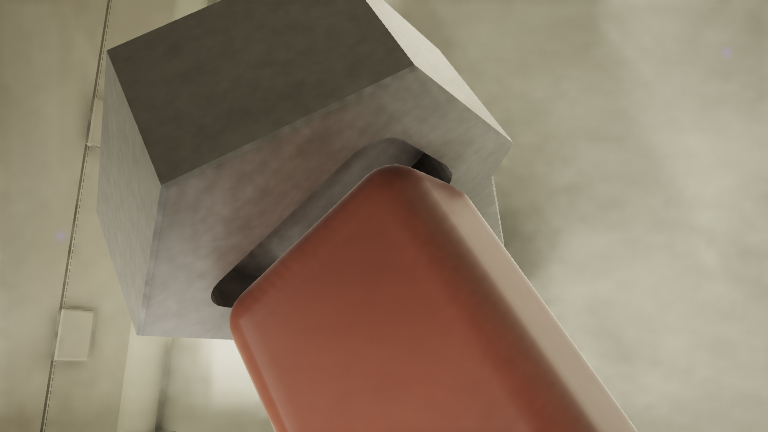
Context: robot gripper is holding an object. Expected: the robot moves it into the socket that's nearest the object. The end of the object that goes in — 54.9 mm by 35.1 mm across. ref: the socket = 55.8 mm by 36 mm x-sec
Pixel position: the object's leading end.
(337, 241)
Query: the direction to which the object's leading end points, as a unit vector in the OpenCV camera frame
[-0.49, -0.76, 0.43]
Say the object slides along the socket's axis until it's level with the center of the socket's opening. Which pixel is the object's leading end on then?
(335, 238)
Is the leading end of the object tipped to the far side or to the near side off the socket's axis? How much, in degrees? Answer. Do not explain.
Near side, 3 degrees
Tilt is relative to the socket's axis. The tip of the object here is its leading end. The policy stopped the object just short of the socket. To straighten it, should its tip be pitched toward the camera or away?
Its tip should be pitched away from the camera.
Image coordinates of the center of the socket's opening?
(335, 236)
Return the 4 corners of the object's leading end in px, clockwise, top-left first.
(224, 302), (378, 155), (444, 182), (305, 305)
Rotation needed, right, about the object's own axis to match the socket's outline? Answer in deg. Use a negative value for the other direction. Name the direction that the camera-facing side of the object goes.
1
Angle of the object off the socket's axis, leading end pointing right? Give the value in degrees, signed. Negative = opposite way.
-1
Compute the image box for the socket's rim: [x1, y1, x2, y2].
[195, 127, 463, 315]
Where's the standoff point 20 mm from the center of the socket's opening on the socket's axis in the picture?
(376, 310)
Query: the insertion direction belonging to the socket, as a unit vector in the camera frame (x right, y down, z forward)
[-0.46, -0.75, 0.48]
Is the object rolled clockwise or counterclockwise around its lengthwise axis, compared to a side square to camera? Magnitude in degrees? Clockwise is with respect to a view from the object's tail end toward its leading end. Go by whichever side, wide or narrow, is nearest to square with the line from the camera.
Counterclockwise, 27 degrees
